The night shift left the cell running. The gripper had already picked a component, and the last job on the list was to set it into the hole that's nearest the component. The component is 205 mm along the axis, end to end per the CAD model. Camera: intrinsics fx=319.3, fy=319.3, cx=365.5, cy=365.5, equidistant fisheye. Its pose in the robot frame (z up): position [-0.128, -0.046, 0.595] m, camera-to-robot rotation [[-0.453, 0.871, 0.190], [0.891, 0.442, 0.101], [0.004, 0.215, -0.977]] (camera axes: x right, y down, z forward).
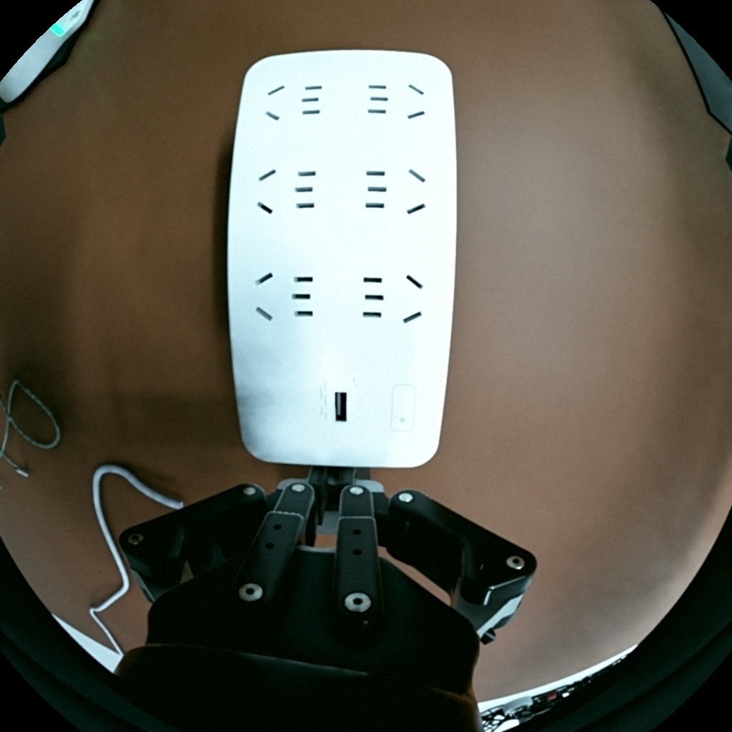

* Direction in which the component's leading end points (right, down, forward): [-0.03, 0.96, 0.28]

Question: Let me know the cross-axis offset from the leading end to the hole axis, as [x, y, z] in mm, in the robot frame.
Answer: [-0.1, 0.2, 0.1]

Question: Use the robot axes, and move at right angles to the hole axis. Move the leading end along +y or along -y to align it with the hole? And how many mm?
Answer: 0.2 mm +y

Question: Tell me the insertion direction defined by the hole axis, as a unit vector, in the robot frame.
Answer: [0.89, 0.45, 0.00]

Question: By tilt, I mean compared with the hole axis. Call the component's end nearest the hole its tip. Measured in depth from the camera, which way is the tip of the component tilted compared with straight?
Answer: Away from the camera

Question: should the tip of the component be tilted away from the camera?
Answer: no
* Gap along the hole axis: 9.9 mm

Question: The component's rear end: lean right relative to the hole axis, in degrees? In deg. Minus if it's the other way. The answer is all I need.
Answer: 1
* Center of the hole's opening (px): (336, 496)

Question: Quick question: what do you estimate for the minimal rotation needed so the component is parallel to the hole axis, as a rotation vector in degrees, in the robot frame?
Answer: [2, -4, 1]
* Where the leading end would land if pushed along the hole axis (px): (336, 496)
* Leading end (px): (335, 480)
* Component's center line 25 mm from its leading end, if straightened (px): (334, 436)
